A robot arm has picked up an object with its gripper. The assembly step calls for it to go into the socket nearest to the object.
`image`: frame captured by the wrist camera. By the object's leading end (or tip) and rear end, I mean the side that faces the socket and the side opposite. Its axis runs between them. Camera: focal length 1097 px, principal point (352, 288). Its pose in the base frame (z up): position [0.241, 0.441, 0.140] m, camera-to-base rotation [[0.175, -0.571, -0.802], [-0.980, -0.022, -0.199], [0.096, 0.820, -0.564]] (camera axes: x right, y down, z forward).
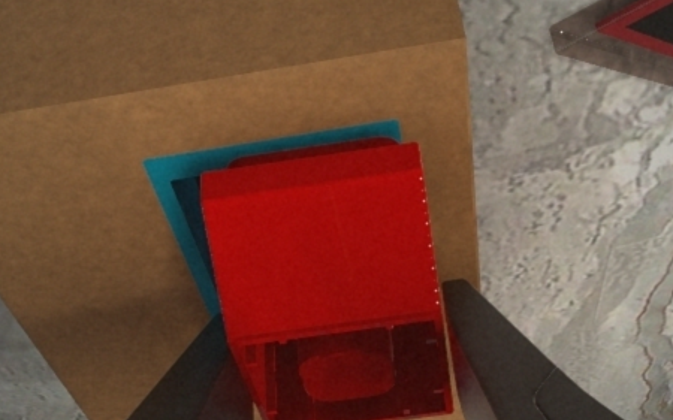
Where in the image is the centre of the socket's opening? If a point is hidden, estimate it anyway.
(310, 282)
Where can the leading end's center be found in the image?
(338, 257)
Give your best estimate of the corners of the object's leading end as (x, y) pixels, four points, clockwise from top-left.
(221, 157), (399, 130), (429, 335), (291, 354)
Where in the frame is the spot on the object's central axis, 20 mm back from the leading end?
(346, 359)
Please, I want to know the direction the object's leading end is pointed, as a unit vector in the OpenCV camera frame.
[-0.08, -0.83, 0.56]
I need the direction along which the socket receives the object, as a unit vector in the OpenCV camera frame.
[-0.10, -0.82, 0.56]
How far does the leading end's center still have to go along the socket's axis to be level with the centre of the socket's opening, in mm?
1.2 mm
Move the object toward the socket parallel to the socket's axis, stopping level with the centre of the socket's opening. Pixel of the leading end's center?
(337, 251)
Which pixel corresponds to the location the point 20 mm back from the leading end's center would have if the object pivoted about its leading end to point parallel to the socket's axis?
(349, 358)
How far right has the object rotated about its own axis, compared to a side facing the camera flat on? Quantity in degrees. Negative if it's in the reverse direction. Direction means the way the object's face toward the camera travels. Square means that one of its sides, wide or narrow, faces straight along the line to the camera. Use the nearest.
-5.4
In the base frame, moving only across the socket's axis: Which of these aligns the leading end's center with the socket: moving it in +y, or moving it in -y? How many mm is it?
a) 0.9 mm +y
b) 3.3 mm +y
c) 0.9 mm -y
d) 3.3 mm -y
b
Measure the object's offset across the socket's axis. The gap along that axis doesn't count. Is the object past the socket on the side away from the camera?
No
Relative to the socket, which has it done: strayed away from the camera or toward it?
toward
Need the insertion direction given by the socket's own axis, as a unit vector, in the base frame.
[0.00, 0.00, -1.00]
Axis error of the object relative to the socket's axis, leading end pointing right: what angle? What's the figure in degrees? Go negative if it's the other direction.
1.2
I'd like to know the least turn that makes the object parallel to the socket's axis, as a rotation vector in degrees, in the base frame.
[1, 1, 0]
